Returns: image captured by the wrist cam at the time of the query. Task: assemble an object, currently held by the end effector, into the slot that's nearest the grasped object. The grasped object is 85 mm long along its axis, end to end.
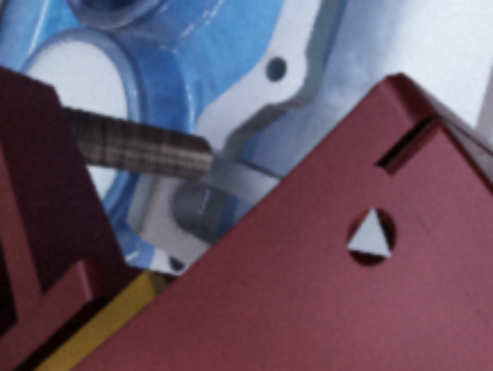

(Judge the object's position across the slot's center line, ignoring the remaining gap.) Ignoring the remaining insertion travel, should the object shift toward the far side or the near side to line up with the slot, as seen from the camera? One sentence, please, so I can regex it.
It should shift toward the near side.
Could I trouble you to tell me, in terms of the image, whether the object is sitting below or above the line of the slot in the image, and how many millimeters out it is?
Above, 19.5 mm
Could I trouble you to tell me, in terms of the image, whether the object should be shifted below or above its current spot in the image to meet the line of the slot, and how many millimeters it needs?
Below, 19.5 mm
